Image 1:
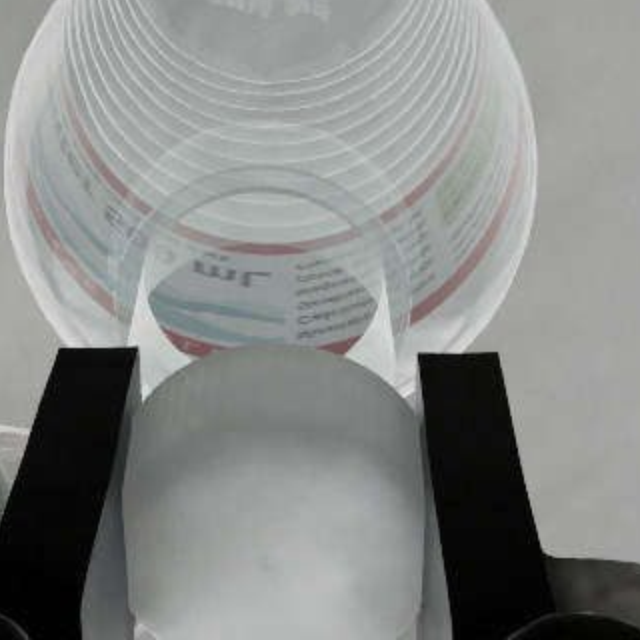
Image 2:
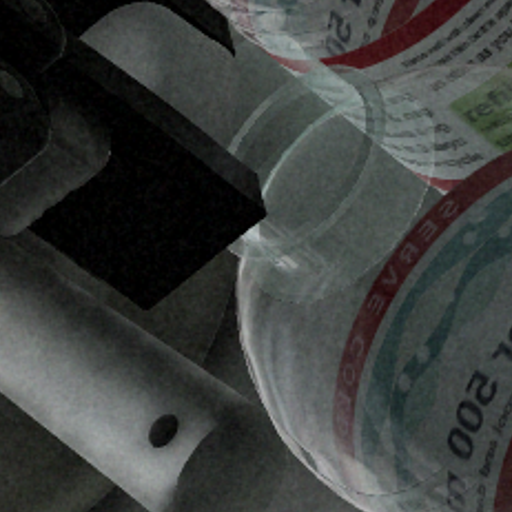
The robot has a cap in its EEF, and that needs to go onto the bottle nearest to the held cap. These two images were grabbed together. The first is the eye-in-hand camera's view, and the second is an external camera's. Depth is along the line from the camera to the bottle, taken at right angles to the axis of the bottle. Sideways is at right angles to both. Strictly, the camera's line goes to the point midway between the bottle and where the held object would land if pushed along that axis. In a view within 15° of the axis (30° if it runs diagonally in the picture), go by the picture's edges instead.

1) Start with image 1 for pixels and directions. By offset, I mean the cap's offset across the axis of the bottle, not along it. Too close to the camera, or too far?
Too far.
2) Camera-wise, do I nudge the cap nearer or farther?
nearer
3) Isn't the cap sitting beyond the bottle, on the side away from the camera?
Yes
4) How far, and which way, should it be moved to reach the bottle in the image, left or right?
1.5 mm left
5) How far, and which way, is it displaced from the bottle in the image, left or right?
1.5 mm right
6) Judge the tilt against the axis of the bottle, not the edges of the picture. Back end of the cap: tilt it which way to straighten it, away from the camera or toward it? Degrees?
Toward the camera, 2.3°
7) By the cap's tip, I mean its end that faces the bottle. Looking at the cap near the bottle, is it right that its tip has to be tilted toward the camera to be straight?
No
